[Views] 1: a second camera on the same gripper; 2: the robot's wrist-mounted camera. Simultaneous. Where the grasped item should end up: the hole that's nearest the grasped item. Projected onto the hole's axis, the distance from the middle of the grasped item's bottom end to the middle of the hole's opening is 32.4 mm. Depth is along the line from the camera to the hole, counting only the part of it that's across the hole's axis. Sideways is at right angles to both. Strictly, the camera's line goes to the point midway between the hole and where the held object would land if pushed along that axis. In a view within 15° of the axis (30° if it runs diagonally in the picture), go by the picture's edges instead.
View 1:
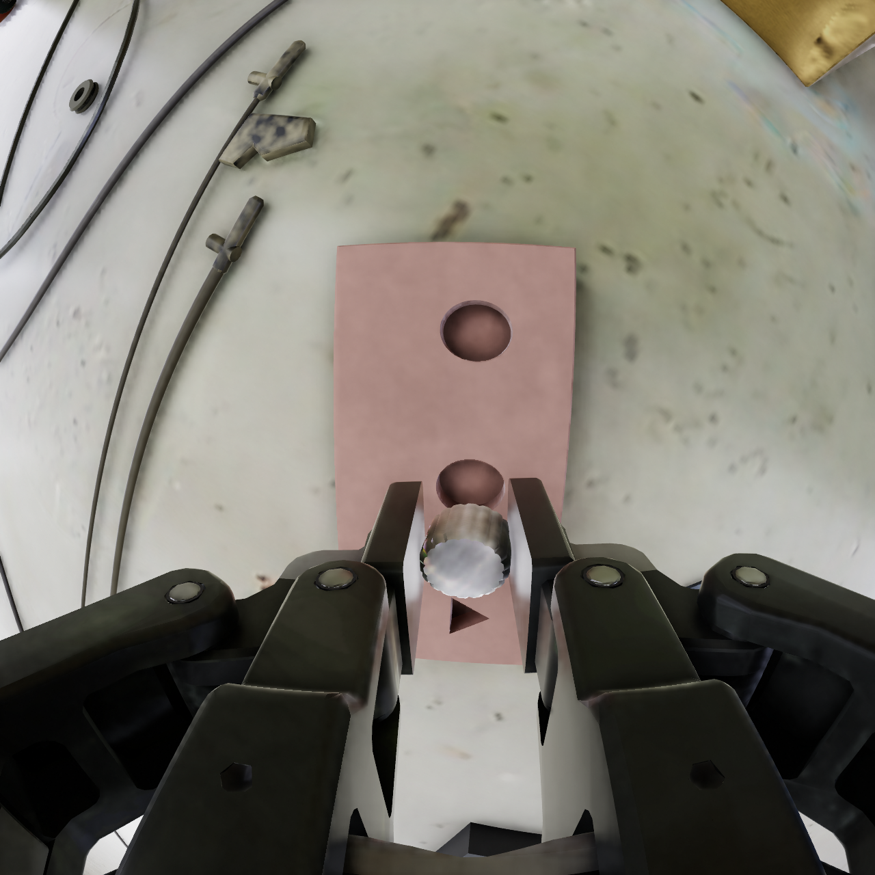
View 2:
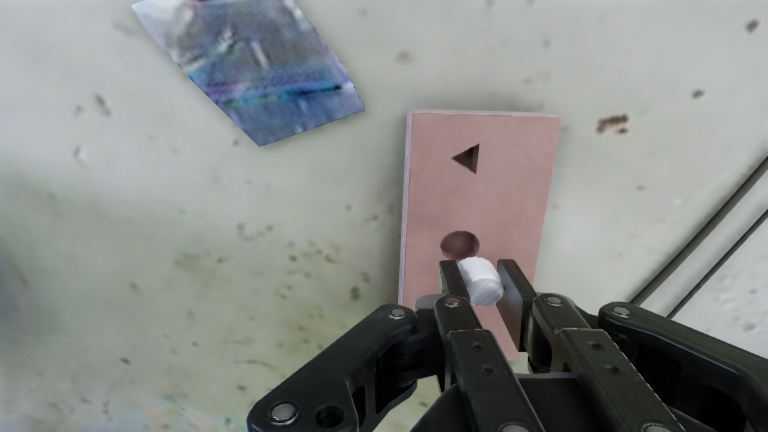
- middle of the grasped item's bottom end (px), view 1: (470, 536)
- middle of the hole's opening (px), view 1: (470, 487)
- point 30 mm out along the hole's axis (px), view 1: (465, 526)
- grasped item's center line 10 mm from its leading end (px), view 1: (467, 556)
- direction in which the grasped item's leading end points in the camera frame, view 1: [0.13, -0.18, 0.97]
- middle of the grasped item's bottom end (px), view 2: (473, 273)
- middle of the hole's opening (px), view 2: (459, 246)
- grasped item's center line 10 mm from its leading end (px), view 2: (479, 284)
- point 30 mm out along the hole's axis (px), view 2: (474, 273)
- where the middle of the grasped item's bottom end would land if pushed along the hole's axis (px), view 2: (457, 243)
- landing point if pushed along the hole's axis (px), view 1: (474, 492)

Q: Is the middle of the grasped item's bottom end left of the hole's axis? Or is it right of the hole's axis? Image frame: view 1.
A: right

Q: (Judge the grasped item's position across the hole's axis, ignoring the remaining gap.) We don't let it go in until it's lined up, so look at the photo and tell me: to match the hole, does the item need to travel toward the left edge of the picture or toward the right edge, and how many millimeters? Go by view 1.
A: Toward the left edge, 1 mm

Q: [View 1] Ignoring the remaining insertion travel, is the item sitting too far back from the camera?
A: Yes.

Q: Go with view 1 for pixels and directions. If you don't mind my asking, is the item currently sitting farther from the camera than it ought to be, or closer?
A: farther
